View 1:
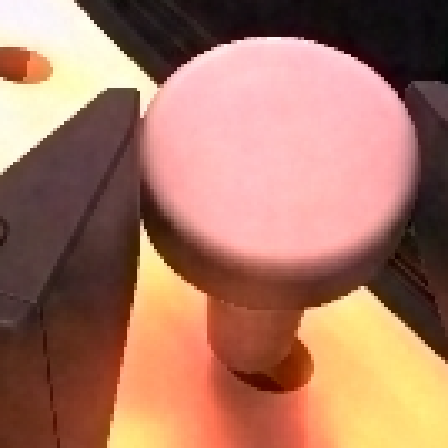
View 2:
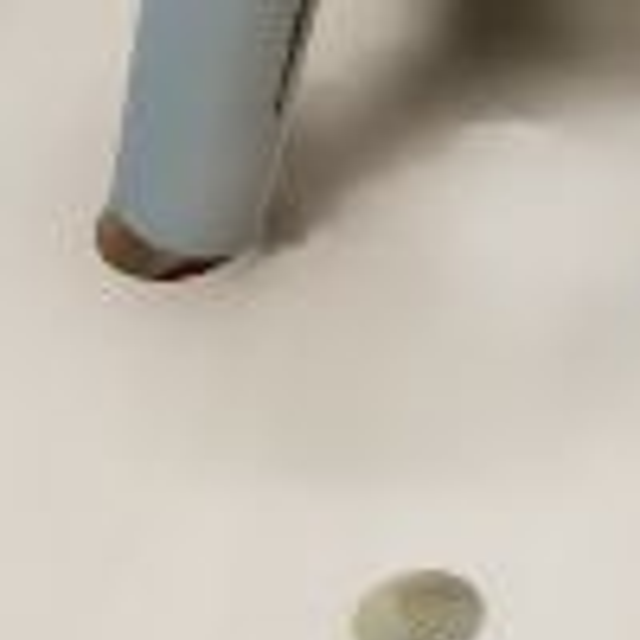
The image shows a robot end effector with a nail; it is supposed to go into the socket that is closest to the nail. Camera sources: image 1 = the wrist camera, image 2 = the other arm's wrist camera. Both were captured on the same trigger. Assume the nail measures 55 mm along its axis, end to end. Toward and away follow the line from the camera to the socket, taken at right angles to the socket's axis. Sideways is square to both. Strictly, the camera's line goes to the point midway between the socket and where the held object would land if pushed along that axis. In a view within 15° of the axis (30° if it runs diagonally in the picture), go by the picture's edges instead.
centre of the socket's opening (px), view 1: (267, 356)
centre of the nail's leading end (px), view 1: (250, 333)
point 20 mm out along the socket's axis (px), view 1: (305, 268)
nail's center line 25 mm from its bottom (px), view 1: (262, 263)
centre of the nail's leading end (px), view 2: (186, 212)
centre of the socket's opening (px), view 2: (175, 224)
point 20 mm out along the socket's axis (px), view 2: (108, 67)
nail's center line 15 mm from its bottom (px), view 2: (210, 91)
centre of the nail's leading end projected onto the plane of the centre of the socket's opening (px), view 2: (200, 246)
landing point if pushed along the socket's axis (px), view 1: (242, 352)

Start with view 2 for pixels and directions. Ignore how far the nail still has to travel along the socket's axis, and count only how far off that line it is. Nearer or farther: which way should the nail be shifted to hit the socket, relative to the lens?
Farther

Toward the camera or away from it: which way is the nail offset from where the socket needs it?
Toward

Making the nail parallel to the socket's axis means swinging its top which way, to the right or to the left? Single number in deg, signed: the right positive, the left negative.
-25.8

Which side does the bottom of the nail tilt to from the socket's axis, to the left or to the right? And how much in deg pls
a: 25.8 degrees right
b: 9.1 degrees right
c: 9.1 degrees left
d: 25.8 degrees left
d
